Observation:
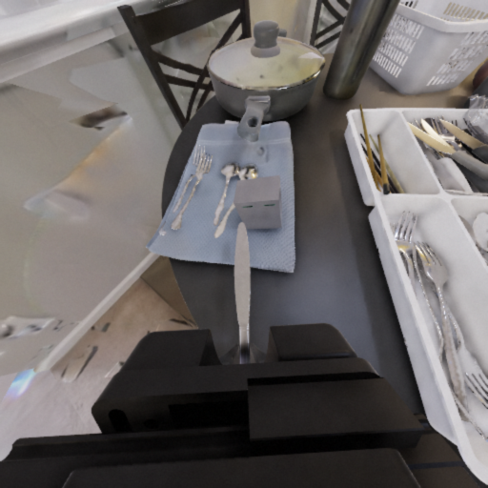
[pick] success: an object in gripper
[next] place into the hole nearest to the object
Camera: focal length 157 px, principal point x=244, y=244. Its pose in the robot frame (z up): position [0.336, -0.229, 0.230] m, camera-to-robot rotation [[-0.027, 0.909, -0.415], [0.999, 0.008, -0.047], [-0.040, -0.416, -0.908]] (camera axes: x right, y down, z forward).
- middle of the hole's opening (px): x=247, y=206
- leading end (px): x=241, y=222
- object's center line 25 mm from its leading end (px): x=242, y=240
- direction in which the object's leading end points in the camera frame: [-0.03, -0.92, 0.40]
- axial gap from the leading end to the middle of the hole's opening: 20 mm
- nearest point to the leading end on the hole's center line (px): x=245, y=219
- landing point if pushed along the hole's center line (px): x=243, y=209
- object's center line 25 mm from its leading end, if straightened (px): x=238, y=240
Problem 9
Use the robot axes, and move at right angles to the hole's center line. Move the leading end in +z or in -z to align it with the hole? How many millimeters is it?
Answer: 6 mm +z
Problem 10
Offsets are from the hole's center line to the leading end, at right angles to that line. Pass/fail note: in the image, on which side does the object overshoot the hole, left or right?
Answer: Left
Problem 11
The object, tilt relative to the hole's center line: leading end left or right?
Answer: left
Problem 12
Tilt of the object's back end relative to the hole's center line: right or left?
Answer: right
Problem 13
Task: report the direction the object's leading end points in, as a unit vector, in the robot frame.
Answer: [-1.00, -0.06, 0.02]
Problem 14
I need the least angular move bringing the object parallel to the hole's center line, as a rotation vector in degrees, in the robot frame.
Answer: [0, -1, -8]
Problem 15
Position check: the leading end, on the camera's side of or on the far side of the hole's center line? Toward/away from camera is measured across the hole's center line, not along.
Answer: far side
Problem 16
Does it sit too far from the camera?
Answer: Yes.
